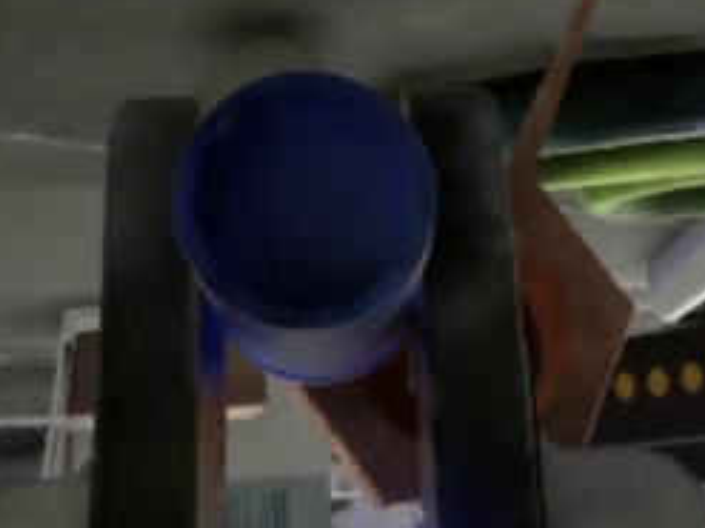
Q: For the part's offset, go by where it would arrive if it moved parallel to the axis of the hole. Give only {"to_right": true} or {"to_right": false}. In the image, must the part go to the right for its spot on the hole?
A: {"to_right": true}

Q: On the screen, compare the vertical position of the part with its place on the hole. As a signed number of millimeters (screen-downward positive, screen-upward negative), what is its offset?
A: -4.6 mm
